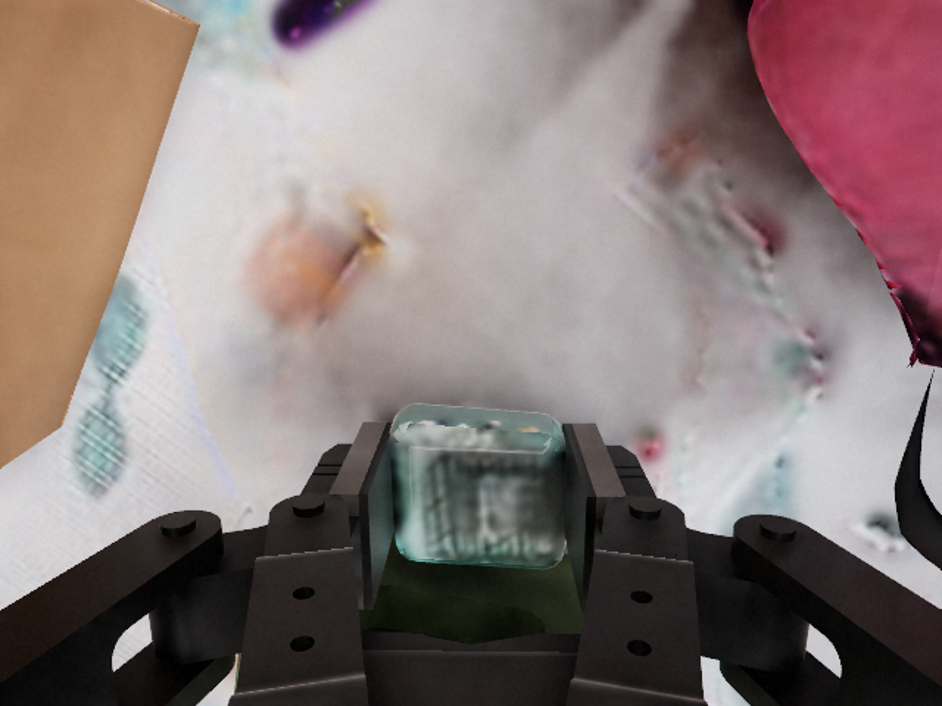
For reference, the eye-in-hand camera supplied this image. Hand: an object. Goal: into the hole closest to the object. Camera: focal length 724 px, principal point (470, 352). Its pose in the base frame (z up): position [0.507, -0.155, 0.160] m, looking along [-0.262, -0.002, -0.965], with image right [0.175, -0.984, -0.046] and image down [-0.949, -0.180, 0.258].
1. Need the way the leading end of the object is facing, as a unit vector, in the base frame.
[-0.99, -0.12, 0.00]
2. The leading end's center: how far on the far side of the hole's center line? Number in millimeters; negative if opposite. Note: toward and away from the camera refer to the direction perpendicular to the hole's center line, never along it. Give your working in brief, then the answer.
Leading end at (479, 553), hole at (452, 623)
Gap along the axis ≈ 6.8 mm
Pushed straight in, it lands at (473, 580)
Its miss has a component of 46.6 px farther from the camera
Scale that way ≈ 2.83 px/mm
Offset = 46.6 / 2.83 = 16.5 mm
Final answer: 16.5
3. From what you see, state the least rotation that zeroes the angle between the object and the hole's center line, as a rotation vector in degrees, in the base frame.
[0, 0, -7]
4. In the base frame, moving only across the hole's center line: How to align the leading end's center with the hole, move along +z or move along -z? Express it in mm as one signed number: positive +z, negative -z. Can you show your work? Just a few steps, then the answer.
Move right ≈ -2.6 mm, along [0.00, -1.00, 0.06]
Move farther from the camera ≈ -16.5 mm, along [0.00, -0.06, -1.00]
z: -2.6 × 0.06 + -16.5 × -1.0 = 16.3 mm
Final answer: 16.3
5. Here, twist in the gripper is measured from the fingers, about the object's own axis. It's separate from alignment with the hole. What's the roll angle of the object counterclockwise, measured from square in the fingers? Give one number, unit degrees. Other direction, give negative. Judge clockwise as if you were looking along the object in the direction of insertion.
0
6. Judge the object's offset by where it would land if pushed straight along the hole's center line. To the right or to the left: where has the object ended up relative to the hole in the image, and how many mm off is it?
To the right, 2.6 mm
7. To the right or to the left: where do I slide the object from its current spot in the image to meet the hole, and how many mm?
To the left, 2.6 mm
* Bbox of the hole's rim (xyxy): [354, 585, 546, 666]
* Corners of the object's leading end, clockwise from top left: (406, 532), (552, 541), (558, 575), (399, 565)
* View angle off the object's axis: 59 deg
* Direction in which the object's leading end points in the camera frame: [-0.06, 0.96, 0.26]
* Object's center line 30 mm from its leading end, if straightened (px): (504, 425)
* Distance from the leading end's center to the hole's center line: 16.7 mm
